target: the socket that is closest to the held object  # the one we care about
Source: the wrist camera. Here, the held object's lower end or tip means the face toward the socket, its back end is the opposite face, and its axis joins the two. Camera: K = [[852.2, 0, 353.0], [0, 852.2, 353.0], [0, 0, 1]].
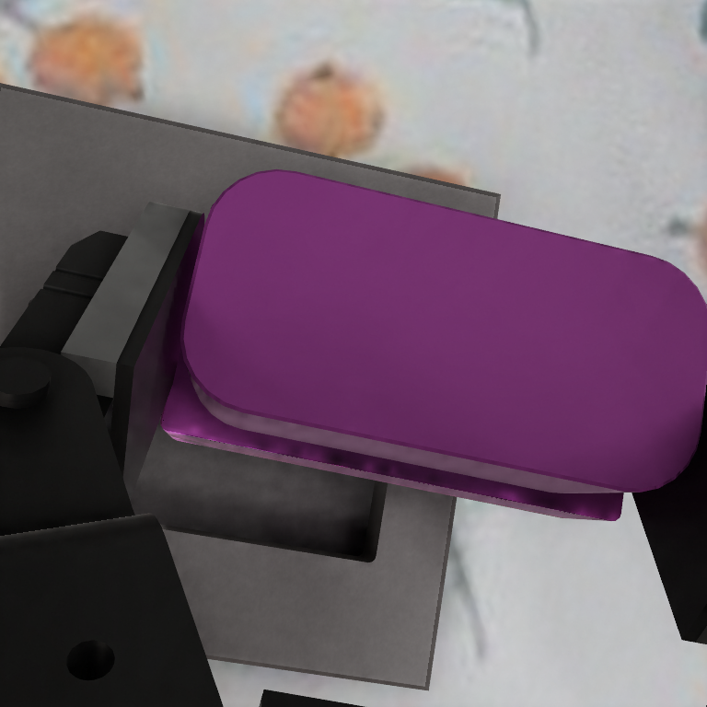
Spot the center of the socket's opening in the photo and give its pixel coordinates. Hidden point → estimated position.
[203, 431]
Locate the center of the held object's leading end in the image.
[391, 379]
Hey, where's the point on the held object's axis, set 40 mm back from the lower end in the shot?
[455, 331]
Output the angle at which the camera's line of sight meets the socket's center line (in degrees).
3 degrees
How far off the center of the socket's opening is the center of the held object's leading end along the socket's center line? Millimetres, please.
Hard to tell from nearly end-on: probably 9 to 25 mm. A look from the side would settle it.
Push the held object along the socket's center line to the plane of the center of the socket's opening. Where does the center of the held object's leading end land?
[373, 390]
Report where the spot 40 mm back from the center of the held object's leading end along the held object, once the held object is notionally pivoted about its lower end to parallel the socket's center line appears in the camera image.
[461, 339]
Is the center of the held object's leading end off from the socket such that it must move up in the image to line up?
no
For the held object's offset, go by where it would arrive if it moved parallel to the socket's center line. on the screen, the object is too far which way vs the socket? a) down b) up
b
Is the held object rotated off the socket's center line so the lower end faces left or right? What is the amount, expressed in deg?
right, 1 degree
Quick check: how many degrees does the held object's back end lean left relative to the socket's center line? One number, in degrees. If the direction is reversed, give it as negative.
1
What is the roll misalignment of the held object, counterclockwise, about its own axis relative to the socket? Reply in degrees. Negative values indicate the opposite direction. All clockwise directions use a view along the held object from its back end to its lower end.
-2
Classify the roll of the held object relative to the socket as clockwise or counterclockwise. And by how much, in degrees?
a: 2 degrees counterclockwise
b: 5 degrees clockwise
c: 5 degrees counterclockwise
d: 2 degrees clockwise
d
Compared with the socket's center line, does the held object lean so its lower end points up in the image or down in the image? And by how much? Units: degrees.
down, 1 degree
